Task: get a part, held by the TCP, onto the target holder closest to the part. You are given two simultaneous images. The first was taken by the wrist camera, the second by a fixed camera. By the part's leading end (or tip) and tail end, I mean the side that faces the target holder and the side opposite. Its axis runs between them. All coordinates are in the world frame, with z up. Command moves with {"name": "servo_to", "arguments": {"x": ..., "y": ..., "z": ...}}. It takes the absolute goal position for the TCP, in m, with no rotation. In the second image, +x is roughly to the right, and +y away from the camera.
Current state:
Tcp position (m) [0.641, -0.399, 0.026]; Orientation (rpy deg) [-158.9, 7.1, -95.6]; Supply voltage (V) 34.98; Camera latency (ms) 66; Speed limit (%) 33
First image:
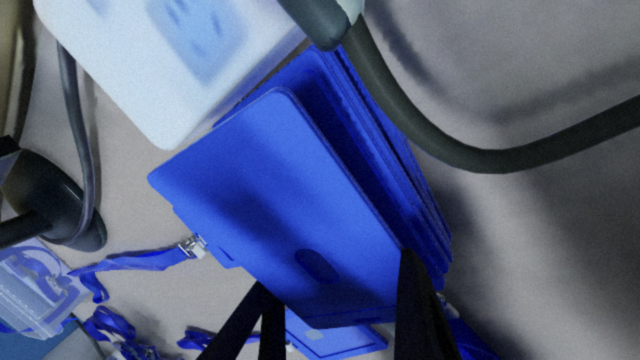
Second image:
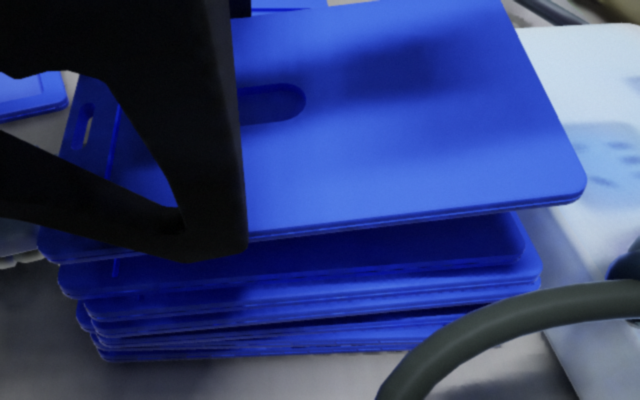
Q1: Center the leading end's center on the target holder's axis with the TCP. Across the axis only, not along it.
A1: {"name": "servo_to", "arguments": {"x": 0.640, "y": -0.395, "z": 0.026}}
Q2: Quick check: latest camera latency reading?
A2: 66 ms
